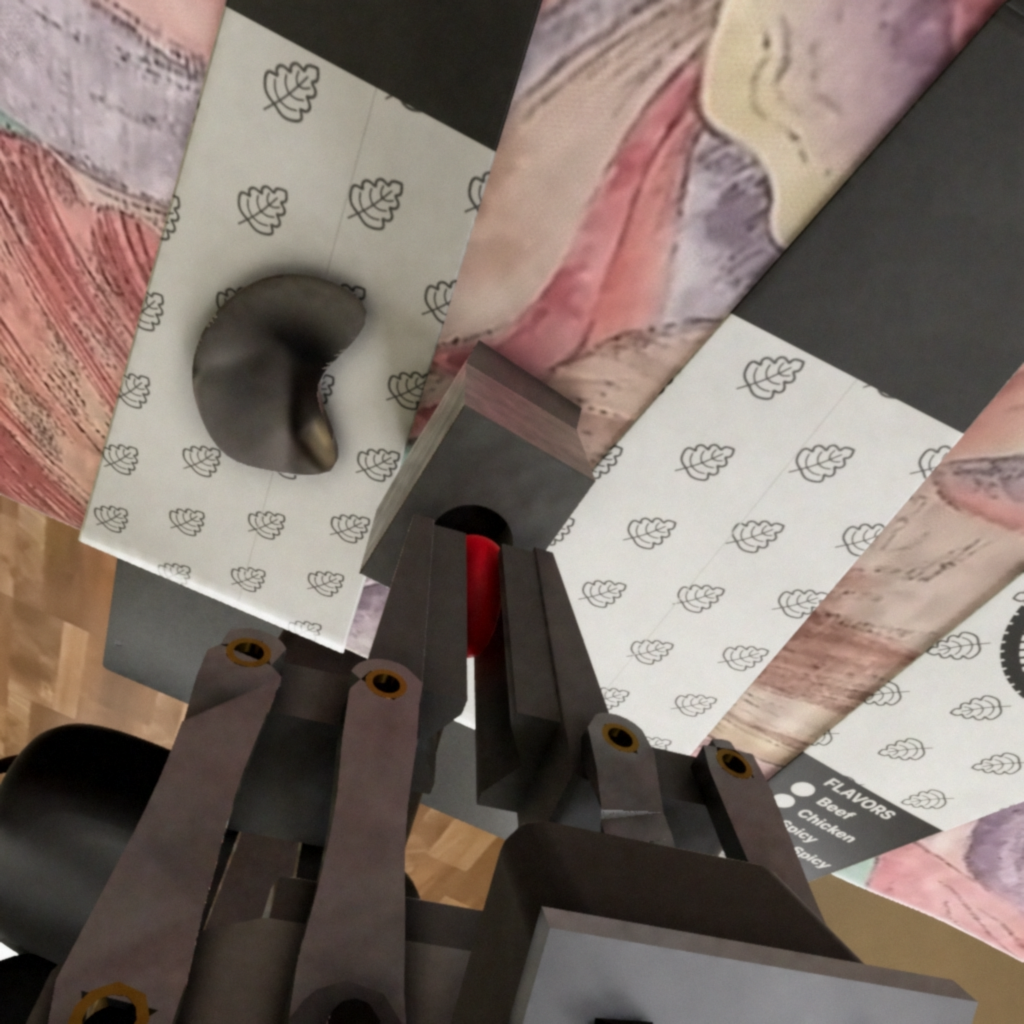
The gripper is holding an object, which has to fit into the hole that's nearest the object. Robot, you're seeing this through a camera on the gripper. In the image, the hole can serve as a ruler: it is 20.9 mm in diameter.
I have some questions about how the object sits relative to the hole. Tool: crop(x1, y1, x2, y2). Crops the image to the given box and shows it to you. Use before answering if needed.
crop(330, 450, 590, 710)
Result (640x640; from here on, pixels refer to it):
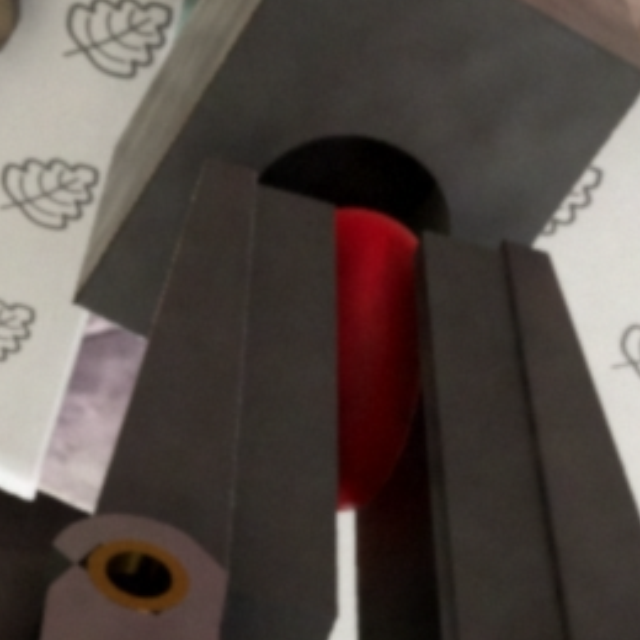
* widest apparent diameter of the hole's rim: 210 px
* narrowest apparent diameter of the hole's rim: 186 px
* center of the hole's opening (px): [346, 230]
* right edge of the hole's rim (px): [451, 230]
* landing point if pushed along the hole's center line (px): [350, 225]
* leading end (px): [350, 273]
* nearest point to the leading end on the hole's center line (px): [346, 278]
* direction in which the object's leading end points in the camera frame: [-0.02, -0.52, 0.85]
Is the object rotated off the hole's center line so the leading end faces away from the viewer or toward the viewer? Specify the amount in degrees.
toward, 7°
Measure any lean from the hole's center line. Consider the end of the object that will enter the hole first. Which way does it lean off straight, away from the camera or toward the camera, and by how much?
Toward the camera, 7°
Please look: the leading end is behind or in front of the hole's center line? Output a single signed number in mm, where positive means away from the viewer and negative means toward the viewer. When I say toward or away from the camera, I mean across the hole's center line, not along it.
-0.6
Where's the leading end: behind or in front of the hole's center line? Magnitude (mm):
in front, 0.6 mm
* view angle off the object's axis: 35°
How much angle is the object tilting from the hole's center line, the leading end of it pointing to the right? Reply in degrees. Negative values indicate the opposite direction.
1
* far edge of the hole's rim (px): [346, 321]
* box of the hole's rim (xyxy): [241, 135, 450, 321]
